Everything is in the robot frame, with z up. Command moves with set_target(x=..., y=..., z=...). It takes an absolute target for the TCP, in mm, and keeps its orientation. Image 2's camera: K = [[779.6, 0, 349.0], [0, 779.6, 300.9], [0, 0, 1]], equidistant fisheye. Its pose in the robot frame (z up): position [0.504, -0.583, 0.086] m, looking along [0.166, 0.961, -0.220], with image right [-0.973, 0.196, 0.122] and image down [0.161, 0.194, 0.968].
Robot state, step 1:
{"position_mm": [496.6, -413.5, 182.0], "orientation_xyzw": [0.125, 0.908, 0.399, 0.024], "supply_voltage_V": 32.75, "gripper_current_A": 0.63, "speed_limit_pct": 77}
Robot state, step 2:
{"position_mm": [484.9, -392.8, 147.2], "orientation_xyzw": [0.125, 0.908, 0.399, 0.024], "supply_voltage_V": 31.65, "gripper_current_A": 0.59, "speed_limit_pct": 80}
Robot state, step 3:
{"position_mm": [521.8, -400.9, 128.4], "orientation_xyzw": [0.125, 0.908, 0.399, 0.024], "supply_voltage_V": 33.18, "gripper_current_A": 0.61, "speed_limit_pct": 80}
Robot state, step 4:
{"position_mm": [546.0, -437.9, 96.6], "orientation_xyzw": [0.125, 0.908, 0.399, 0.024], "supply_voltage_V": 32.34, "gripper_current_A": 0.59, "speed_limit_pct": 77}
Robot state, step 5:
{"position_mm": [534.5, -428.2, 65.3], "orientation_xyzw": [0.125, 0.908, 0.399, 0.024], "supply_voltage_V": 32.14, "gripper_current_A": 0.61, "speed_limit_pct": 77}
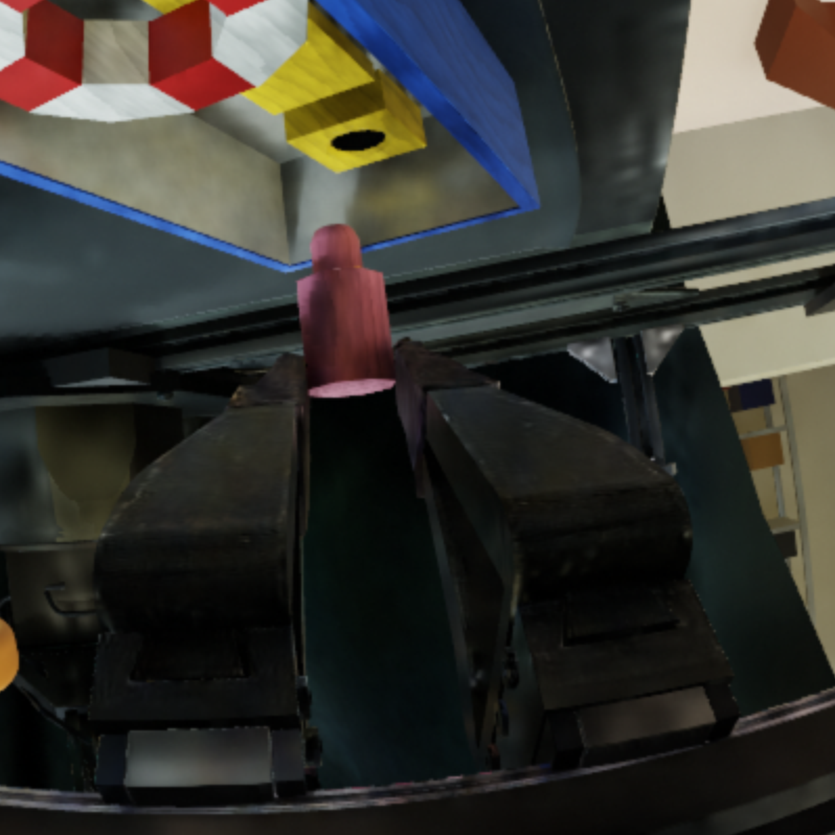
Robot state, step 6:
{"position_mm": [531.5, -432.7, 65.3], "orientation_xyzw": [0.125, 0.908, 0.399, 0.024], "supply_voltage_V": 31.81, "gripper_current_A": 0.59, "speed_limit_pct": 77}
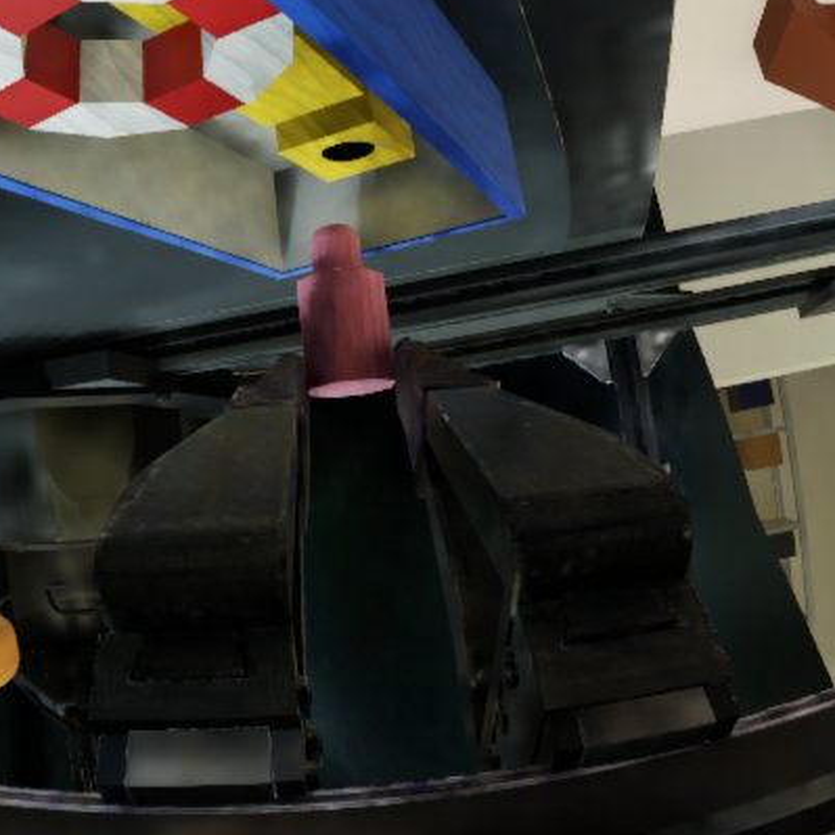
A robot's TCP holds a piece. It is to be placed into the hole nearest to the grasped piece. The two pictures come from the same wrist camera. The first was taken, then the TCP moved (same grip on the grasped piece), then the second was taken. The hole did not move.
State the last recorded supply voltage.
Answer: 31.81 V
